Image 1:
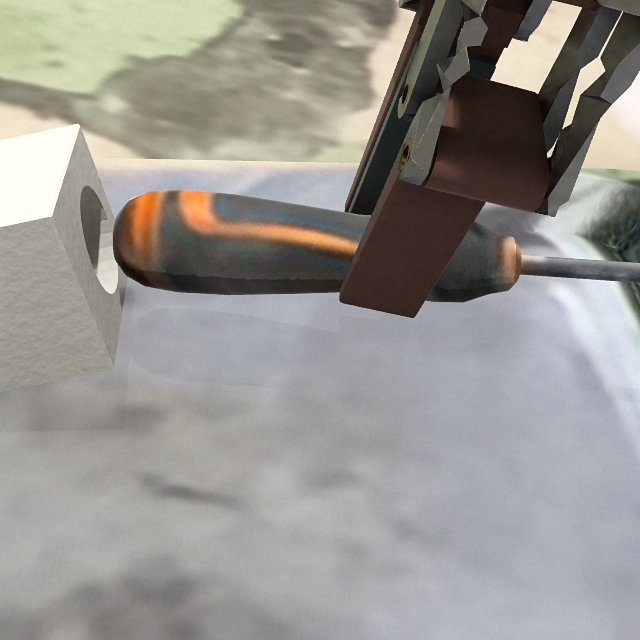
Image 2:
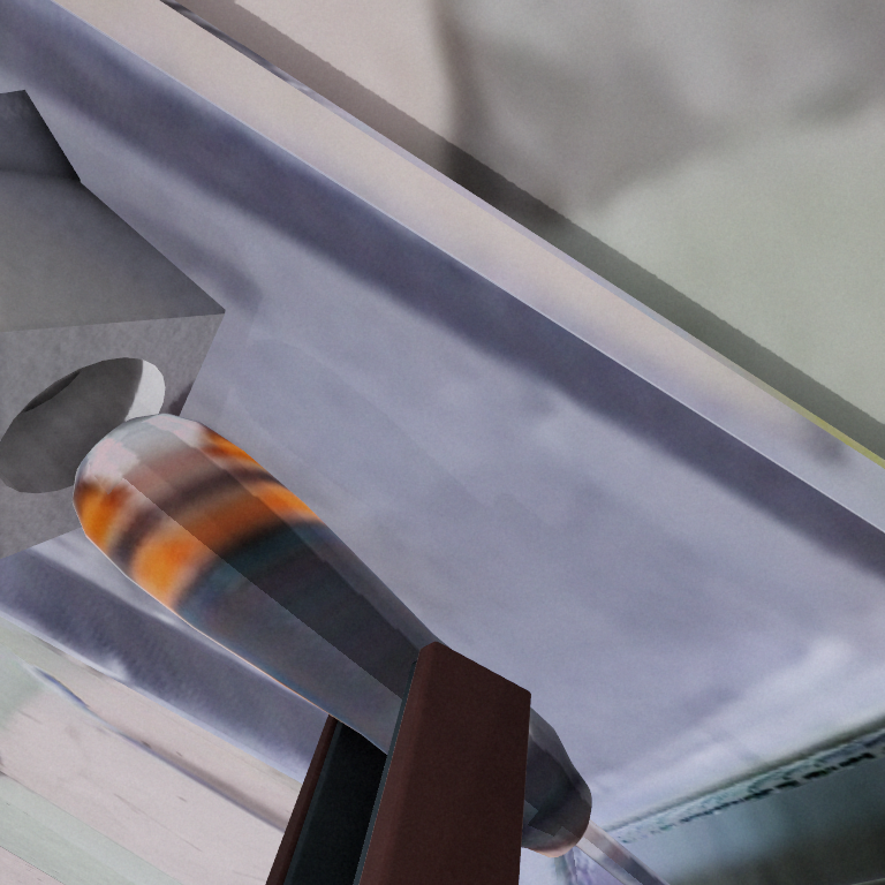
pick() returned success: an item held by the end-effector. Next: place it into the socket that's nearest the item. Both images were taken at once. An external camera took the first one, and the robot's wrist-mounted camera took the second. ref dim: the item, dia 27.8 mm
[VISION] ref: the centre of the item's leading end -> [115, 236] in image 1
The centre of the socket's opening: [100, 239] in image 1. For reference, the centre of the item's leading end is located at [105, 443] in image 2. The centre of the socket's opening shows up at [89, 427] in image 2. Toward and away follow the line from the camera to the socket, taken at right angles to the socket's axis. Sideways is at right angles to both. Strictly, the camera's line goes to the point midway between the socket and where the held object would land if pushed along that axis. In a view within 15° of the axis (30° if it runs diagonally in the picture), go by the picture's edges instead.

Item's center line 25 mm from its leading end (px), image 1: [206, 242]
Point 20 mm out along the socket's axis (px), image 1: [171, 225]
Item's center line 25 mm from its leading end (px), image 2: [220, 537]
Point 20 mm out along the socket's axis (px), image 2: [167, 503]
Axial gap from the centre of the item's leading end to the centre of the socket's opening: 4.3 mm
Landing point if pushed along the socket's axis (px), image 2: [88, 427]
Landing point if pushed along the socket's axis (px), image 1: [99, 239]
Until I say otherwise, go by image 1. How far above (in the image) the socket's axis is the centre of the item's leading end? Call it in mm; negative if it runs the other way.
0.0
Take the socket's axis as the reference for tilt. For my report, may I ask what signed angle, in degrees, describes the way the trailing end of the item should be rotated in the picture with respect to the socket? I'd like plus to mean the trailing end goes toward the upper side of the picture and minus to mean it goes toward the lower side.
+15°
